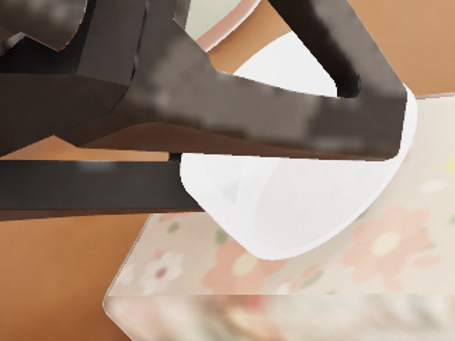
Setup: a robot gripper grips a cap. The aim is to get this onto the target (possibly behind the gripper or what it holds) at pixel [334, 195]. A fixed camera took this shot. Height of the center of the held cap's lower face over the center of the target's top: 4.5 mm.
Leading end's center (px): [328, 171]
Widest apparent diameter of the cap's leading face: 227 px
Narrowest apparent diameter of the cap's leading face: 103 px
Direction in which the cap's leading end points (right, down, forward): [0.74, 0.57, 0.36]
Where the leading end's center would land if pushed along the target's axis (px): [340, 186]
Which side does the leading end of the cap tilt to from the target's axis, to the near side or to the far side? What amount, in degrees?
Near side, 6 degrees
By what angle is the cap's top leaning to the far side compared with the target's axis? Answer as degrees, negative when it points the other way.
+6
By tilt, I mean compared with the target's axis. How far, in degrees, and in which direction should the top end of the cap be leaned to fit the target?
7° to the right
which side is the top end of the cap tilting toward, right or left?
left
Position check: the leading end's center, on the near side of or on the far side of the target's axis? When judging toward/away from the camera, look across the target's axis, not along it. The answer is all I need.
Far side
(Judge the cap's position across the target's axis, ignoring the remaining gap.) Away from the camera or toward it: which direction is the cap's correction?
Toward the camera.
